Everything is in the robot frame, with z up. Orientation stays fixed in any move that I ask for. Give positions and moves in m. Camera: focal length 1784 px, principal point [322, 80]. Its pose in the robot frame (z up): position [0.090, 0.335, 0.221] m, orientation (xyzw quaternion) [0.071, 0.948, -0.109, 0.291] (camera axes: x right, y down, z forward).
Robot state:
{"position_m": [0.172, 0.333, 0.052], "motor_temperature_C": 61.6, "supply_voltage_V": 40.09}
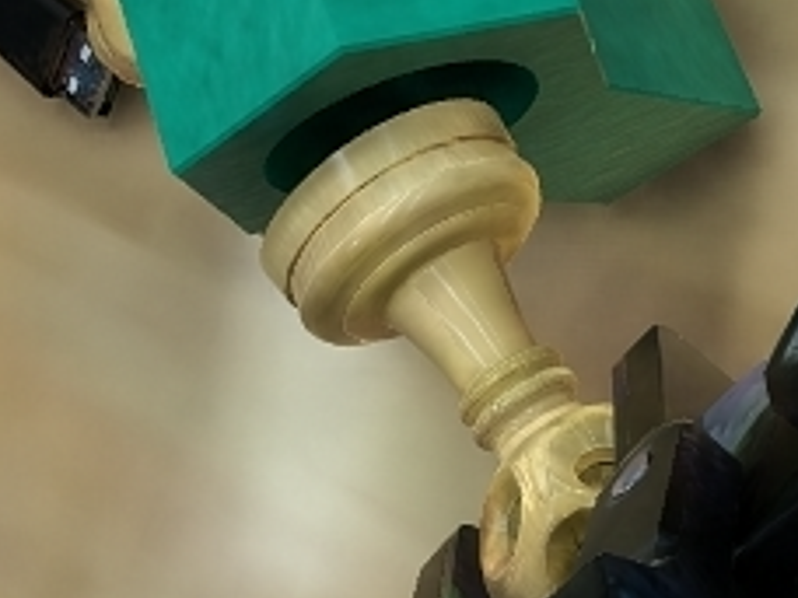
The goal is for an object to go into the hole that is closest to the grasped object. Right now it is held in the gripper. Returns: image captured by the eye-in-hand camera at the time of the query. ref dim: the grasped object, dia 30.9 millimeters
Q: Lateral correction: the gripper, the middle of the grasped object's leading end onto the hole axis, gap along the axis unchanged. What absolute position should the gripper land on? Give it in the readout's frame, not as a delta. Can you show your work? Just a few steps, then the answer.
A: Now at [0.172, 0.333, 0.052]
Move by [-0.005, -0.001, 0.001]
x: 0.172 - 0.005 = 0.167
y: 0.333 - 0.001 = 0.332
z: 0.052 + 0.001 = 0.053
Answer: [0.167, 0.332, 0.053]
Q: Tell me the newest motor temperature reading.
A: 61.6 C
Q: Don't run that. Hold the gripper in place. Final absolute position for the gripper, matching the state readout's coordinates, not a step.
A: [0.172, 0.333, 0.052]
